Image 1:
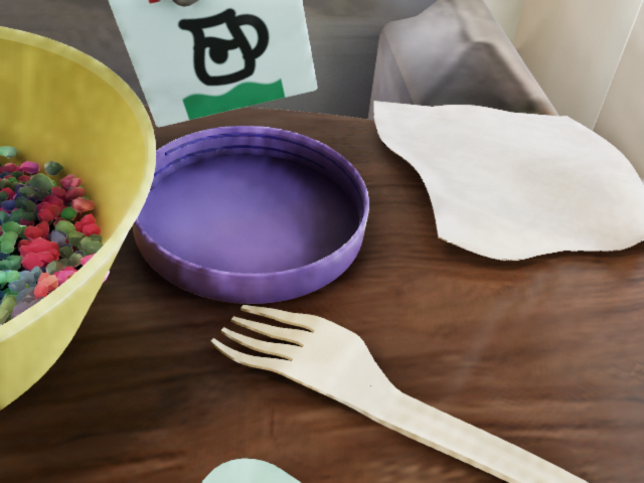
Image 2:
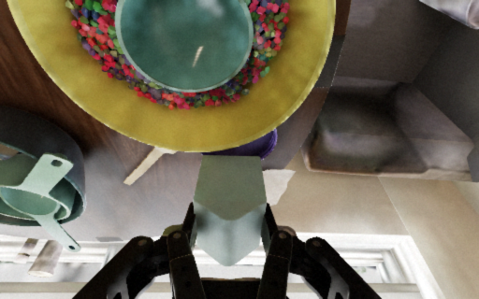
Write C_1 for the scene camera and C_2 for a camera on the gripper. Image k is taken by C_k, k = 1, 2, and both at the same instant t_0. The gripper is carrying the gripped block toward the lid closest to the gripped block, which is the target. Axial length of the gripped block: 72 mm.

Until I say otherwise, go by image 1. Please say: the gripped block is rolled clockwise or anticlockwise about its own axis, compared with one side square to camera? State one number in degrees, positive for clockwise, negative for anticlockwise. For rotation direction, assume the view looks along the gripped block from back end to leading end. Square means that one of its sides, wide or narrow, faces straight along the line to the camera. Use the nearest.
3
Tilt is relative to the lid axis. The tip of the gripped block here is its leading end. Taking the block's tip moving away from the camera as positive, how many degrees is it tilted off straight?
3°
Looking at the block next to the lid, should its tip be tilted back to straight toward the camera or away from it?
Its tip should be tilted back toward the camera.
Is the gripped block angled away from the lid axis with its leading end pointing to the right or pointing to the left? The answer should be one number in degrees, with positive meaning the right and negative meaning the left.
13
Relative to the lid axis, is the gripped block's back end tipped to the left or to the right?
Left
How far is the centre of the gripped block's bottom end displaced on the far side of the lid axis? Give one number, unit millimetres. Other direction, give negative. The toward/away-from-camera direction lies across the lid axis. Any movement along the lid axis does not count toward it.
-7.2
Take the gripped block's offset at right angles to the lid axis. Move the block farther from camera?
Yes
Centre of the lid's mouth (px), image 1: (250, 191)
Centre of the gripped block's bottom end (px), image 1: (229, 68)
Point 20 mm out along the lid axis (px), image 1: (251, 149)
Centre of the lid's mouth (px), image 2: (236, 141)
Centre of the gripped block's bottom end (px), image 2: (230, 177)
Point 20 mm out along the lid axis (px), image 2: (236, 154)
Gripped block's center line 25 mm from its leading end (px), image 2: (230, 196)
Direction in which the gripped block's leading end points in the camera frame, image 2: [-0.02, -0.54, 0.84]
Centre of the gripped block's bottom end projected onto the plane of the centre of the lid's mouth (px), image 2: (230, 135)
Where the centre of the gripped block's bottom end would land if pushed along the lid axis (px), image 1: (230, 202)
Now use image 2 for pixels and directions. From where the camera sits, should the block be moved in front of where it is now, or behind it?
behind
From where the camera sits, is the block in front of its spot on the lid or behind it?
in front
